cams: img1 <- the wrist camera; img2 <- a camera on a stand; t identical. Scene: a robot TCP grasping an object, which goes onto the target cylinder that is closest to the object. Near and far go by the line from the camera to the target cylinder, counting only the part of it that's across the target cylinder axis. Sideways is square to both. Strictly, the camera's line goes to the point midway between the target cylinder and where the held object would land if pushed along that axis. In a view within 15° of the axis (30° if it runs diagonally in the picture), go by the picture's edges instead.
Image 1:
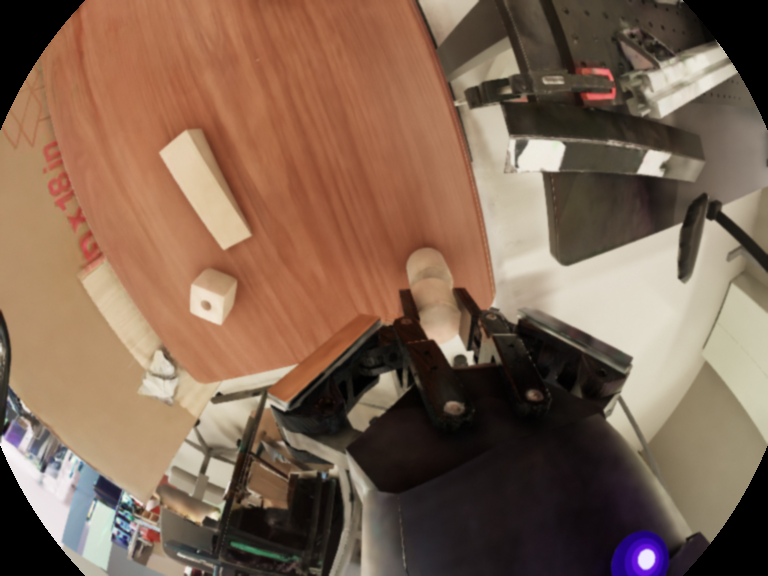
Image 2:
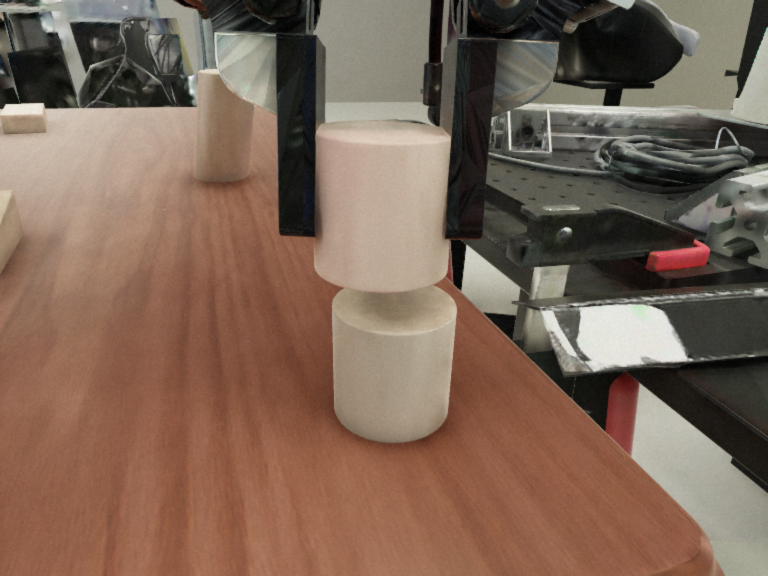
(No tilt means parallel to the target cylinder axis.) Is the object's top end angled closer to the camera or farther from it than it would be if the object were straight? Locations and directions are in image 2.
It's angled farther from the camera.
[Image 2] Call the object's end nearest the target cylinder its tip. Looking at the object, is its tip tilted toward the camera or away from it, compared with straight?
toward
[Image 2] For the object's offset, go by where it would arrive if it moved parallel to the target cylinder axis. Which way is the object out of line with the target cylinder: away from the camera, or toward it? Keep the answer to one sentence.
It is out of line toward the camera.
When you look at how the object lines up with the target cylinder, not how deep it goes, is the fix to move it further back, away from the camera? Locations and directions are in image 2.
Yes
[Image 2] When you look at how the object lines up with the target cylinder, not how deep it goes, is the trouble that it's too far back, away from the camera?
No
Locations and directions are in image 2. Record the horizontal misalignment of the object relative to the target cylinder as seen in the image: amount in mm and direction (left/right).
3.3 mm left
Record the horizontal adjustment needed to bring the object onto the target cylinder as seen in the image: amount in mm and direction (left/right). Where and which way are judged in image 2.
3.3 mm right
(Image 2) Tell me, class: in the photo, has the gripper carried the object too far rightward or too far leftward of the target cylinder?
It has carried it too far leftward.
